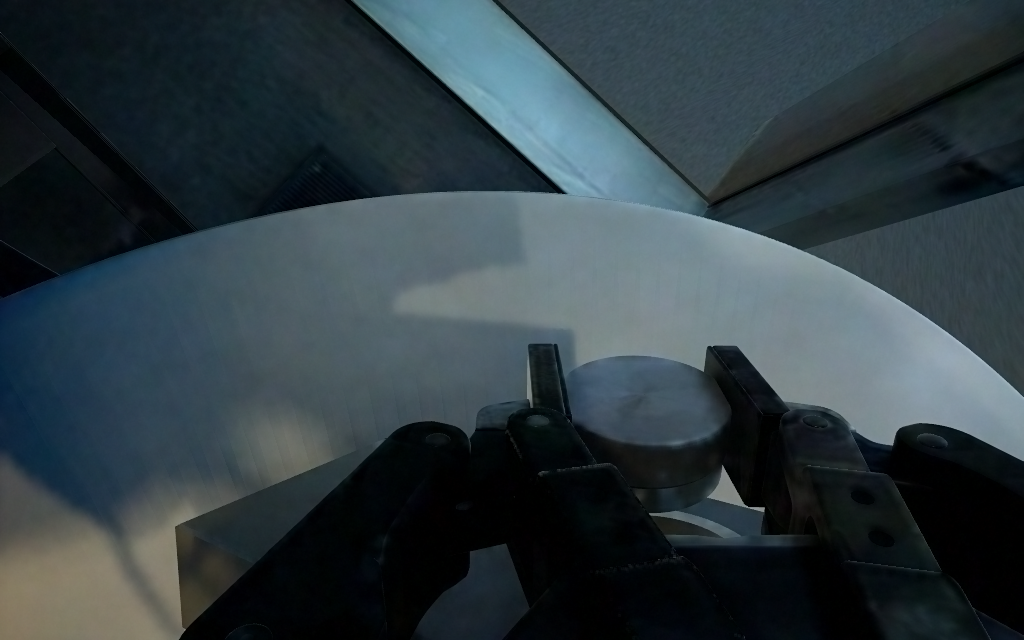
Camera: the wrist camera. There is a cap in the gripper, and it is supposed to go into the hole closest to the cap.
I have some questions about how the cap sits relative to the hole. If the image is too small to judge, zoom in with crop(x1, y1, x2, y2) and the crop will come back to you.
crop(450, 220, 870, 640)
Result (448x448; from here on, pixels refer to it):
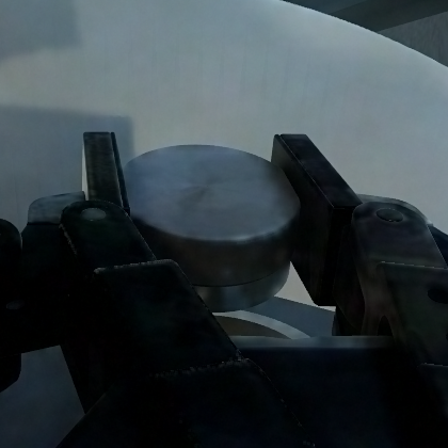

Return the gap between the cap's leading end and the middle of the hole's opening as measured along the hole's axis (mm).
22.0

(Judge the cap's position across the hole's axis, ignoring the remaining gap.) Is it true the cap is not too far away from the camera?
No

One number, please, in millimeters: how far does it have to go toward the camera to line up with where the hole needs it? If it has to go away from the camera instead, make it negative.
+3.2 mm

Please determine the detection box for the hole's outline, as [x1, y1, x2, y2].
[129, 314, 318, 412]

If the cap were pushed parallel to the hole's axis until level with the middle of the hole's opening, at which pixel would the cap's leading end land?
(195,346)

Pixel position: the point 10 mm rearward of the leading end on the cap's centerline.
(203,217)

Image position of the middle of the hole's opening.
(221,357)

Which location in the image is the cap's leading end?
(200,255)

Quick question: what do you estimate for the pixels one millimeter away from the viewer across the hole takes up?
2.3

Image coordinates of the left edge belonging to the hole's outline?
(129,345)

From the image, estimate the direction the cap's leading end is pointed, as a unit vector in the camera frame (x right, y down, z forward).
[0.02, 0.91, 0.42]

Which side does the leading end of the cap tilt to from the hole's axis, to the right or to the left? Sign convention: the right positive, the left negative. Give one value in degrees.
-0.4

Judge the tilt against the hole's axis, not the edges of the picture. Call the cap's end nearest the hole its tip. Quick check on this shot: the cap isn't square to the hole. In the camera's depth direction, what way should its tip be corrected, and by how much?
Toward the camera, 14.2°
